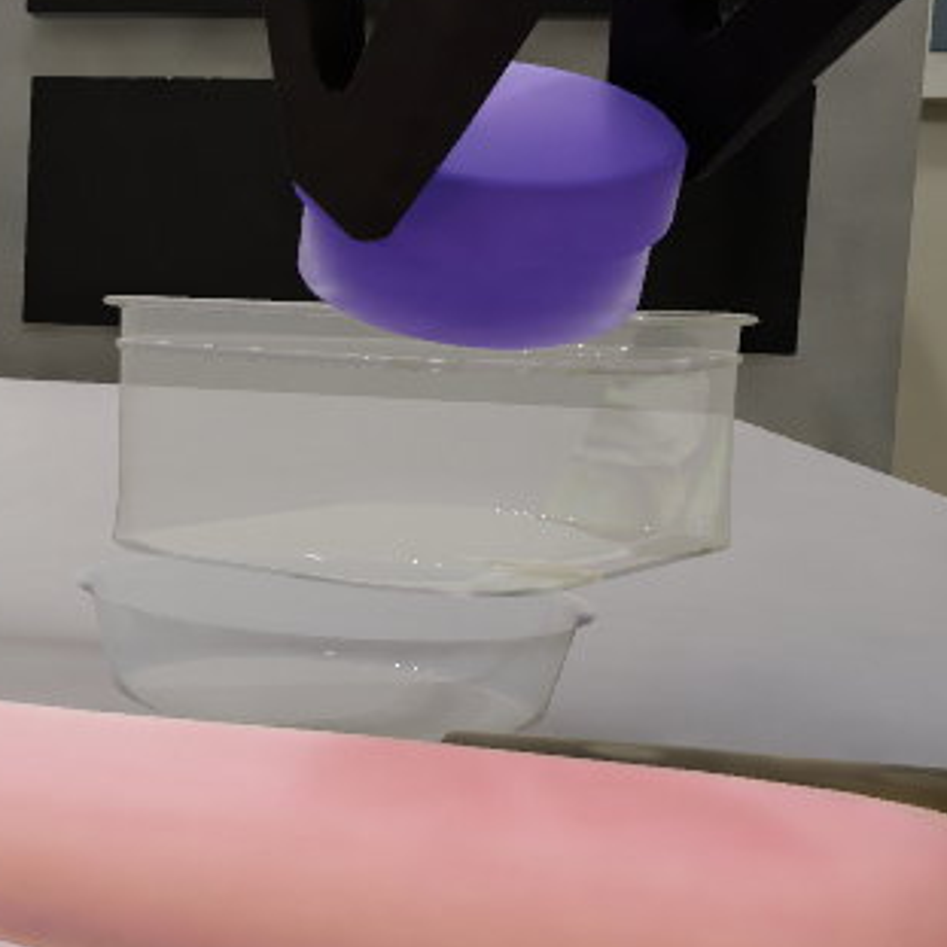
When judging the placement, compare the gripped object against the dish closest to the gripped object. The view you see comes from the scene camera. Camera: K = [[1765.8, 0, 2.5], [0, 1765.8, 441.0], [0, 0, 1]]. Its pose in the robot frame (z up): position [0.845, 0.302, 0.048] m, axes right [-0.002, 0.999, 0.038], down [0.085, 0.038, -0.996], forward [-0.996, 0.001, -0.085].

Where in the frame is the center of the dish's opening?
(329, 591)
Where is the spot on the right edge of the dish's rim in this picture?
(583, 610)
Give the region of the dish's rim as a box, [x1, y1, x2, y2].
[89, 554, 581, 639]
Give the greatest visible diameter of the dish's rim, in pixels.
493
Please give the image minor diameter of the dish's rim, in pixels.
78
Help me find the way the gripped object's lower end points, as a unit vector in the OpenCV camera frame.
[-0.02, 0.86, 0.50]
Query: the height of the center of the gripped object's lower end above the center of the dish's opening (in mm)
37.6
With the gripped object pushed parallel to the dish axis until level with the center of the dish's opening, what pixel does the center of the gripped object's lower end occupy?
(446, 605)
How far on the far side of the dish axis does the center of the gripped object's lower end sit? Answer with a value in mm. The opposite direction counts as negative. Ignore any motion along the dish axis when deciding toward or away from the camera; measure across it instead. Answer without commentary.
-3.4
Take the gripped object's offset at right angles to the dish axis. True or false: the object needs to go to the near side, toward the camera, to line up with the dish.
False
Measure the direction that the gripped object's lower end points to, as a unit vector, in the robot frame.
[-0.43, 0.02, -0.90]
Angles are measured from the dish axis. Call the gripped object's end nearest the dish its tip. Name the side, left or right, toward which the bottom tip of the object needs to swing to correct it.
right
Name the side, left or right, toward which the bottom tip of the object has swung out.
left
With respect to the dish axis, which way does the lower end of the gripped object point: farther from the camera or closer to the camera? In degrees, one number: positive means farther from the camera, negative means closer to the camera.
25
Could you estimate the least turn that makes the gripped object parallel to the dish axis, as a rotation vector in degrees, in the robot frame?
[-1, -25, 0]
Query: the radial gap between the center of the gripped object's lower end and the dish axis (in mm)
13.6
